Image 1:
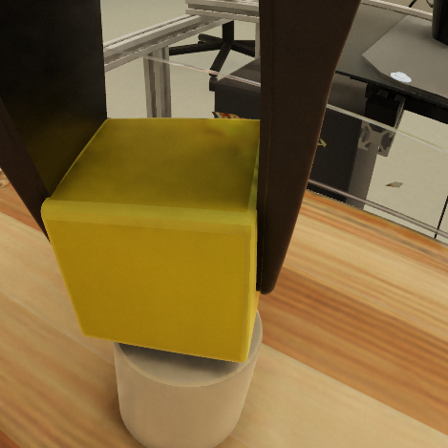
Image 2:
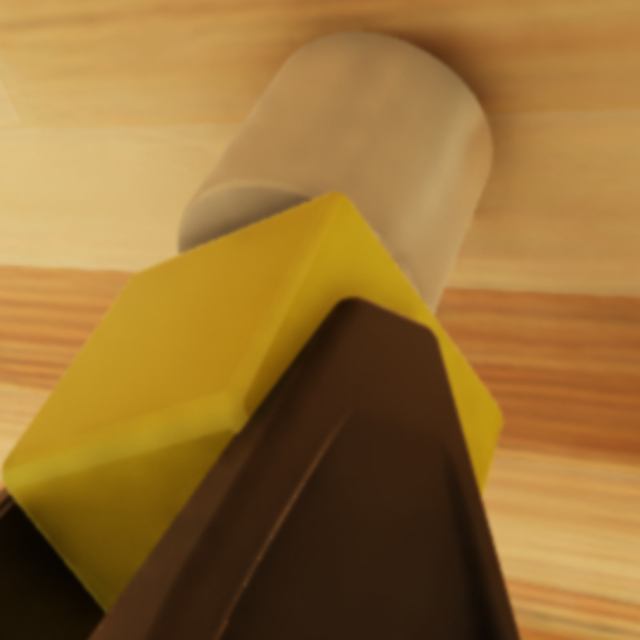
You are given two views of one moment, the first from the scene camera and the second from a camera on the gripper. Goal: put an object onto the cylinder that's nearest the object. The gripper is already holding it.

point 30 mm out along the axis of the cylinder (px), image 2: (164, 532)
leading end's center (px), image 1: (181, 291)
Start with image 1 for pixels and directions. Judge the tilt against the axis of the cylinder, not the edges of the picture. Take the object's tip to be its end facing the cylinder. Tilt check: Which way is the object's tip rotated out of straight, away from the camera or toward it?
The tip is rotated 2° away from the camera.
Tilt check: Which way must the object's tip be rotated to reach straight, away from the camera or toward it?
The tip must be rotated 2° toward the camera.
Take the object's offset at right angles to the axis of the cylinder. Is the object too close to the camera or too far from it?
Too far
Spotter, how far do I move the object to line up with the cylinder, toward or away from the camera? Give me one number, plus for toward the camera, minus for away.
+3.7 mm
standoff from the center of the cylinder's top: 4.0 mm
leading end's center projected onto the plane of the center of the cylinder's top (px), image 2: (326, 308)
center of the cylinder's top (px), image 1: (187, 320)
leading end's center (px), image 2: (312, 336)
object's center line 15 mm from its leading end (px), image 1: (174, 228)
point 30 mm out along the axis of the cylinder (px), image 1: (194, 182)
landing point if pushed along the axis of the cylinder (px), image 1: (181, 305)
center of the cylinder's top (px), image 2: (293, 289)
